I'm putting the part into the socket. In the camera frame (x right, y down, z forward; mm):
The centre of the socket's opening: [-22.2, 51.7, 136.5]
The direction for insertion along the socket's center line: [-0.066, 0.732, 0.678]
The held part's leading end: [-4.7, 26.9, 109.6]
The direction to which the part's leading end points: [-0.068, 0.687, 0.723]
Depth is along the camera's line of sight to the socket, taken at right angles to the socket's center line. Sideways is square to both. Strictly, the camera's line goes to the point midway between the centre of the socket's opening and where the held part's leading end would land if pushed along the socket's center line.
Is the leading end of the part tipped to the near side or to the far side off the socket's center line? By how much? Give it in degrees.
4° to the far side
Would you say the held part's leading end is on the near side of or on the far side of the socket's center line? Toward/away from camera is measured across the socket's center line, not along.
Near side
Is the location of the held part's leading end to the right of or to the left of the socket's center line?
Right
